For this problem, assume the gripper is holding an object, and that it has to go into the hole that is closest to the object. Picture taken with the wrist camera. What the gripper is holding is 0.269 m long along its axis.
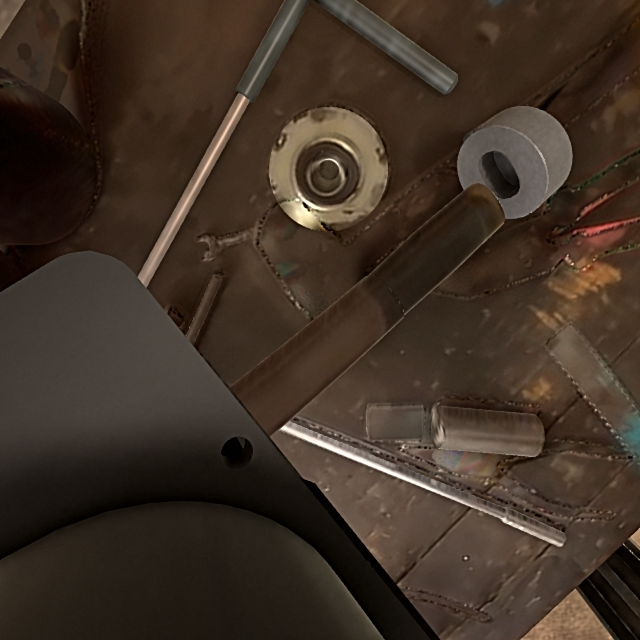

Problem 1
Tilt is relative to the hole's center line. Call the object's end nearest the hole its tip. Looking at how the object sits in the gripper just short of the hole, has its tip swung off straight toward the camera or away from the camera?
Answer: Its tip has swung 5° toward the camera.

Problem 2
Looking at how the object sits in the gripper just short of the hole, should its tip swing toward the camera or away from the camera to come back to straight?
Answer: Its tip should swing 5° away from the camera.

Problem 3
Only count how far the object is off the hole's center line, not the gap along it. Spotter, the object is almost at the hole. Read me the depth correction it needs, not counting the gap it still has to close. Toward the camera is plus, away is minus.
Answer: -2.0 mm

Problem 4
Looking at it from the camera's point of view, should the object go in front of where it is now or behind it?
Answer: behind

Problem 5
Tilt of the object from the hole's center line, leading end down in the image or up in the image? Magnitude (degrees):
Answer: 0 degrees

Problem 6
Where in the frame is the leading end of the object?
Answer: (489, 201)

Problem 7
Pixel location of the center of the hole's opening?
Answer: (498, 175)

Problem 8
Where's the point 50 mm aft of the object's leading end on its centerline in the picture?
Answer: (409, 272)

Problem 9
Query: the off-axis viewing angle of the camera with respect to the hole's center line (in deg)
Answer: 42 degrees

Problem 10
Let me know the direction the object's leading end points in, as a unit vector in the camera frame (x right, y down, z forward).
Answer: [0.74, -0.63, 0.26]

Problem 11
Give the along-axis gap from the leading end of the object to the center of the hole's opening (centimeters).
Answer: 1.55 cm

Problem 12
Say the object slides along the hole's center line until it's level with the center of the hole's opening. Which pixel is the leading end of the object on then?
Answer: (510, 183)

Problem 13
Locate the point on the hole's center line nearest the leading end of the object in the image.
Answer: (477, 193)
